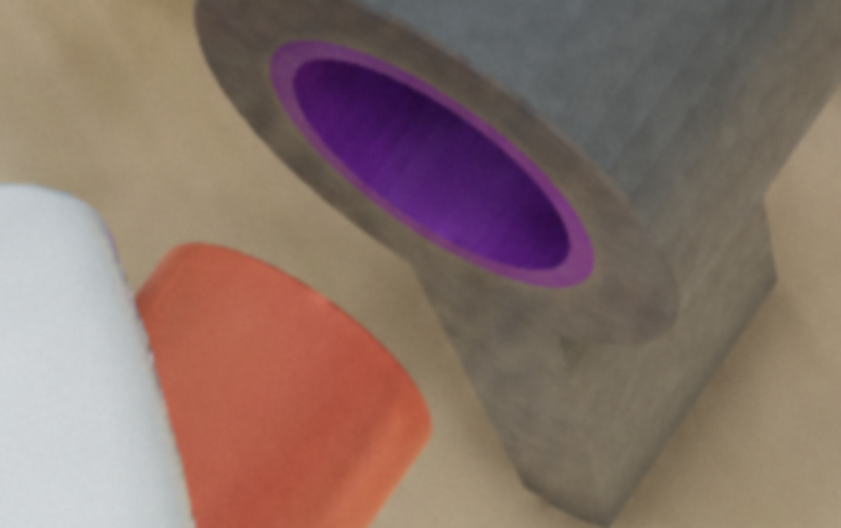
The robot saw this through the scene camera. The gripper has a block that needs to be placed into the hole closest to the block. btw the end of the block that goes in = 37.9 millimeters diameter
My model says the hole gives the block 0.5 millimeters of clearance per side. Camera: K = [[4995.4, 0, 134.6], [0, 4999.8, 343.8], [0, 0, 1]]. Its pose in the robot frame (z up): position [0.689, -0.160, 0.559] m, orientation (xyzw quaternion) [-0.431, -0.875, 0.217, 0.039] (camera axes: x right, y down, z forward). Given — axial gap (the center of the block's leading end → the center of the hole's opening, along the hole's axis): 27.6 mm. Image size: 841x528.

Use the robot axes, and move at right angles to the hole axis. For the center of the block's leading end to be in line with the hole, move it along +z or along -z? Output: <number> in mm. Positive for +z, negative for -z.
-0.4
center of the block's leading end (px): (298, 345)
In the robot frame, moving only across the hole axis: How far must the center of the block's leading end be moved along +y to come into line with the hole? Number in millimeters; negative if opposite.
0.2
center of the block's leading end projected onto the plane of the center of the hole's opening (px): (428, 163)
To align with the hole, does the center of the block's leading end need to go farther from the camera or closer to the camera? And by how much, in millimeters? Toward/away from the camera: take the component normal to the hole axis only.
0.3 mm farther
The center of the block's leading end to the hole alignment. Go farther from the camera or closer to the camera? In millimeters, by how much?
0.3 mm farther
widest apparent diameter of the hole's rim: 330 px
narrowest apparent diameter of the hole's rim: 112 px
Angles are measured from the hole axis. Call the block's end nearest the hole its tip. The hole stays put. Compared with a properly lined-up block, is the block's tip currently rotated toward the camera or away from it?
The tip is rotated 2.7° away from the camera.
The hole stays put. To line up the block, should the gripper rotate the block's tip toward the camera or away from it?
Rotate the tip 2.7° toward the camera.
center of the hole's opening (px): (430, 165)
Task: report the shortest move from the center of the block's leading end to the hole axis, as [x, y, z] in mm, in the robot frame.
[0.0, 0.2, -0.4]
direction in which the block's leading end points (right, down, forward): [0.56, -0.76, 0.33]
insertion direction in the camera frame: [0.56, -0.78, 0.28]
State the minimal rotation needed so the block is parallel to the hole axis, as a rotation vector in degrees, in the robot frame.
[0, 3, -1]
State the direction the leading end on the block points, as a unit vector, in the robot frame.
[-0.99, -0.09, -0.05]
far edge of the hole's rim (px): (398, 210)
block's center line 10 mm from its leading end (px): (250, 411)
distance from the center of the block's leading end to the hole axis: 0.4 mm
